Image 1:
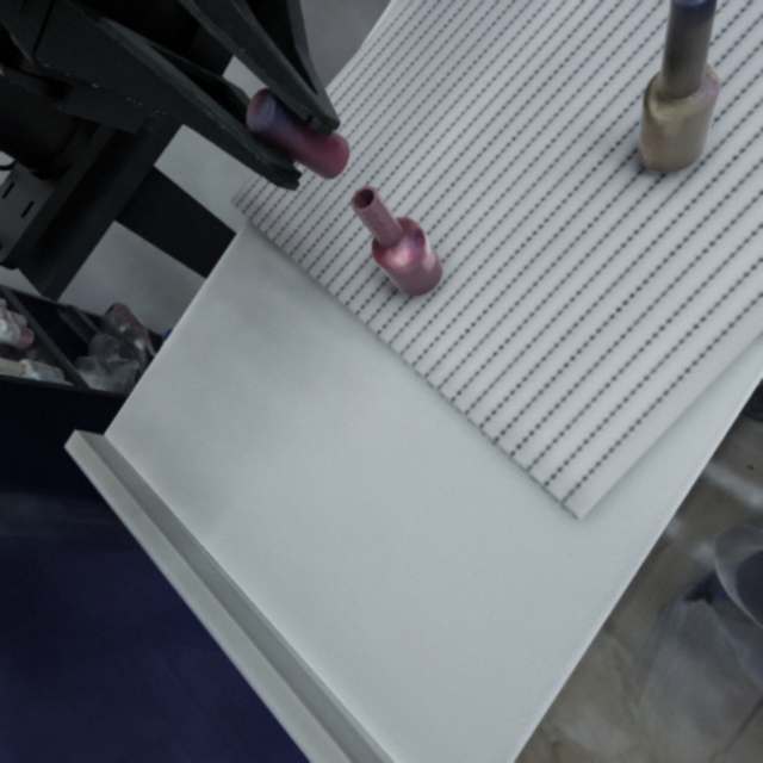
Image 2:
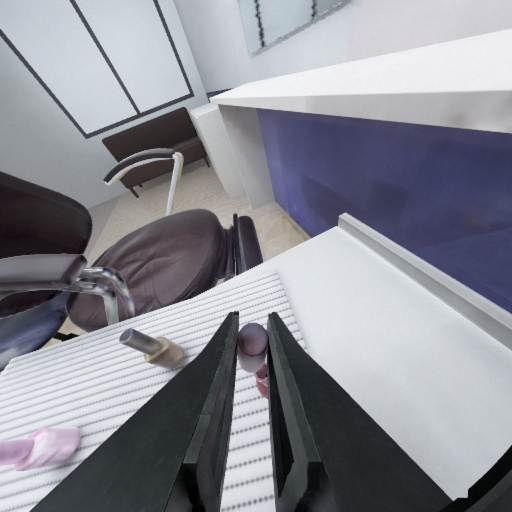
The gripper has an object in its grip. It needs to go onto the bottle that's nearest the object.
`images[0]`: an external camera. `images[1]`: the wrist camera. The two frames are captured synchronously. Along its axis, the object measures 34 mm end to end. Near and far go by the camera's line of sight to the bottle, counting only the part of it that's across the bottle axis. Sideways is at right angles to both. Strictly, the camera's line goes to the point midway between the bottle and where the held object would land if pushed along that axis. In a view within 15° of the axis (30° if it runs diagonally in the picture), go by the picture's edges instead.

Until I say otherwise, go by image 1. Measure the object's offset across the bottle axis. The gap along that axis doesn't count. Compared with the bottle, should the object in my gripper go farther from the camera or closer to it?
It should go farther from the camera.

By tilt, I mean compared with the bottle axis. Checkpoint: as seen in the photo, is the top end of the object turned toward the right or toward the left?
left
